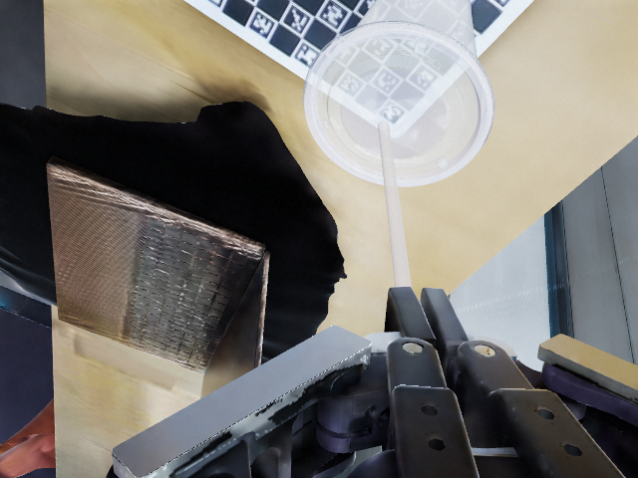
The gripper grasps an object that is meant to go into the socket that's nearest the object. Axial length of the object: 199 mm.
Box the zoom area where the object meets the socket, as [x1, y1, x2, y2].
[330, 70, 430, 170]
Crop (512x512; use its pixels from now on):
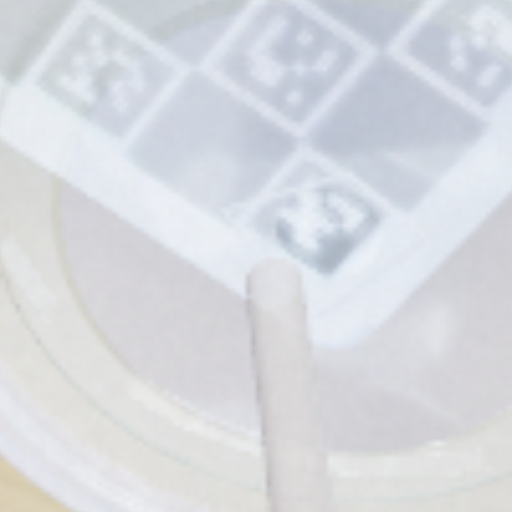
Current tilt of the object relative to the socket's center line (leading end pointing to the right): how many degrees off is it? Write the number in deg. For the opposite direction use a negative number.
-11
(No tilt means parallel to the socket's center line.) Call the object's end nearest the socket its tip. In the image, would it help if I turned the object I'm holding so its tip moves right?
Yes
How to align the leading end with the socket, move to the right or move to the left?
right
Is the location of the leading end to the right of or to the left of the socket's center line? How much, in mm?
3 mm left
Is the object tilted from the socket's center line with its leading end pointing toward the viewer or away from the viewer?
away
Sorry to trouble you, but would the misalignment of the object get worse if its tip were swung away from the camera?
Yes
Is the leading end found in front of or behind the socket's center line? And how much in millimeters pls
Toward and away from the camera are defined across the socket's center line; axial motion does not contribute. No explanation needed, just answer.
1 mm behind
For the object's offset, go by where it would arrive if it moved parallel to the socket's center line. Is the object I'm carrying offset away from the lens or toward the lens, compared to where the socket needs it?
It's offset away from the lens.
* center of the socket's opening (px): (316, 245)
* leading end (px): (273, 282)
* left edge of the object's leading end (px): (244, 278)
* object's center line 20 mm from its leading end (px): (286, 383)
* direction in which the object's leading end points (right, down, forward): [0.03, -0.66, 0.75]
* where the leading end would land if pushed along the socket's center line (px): (283, 246)
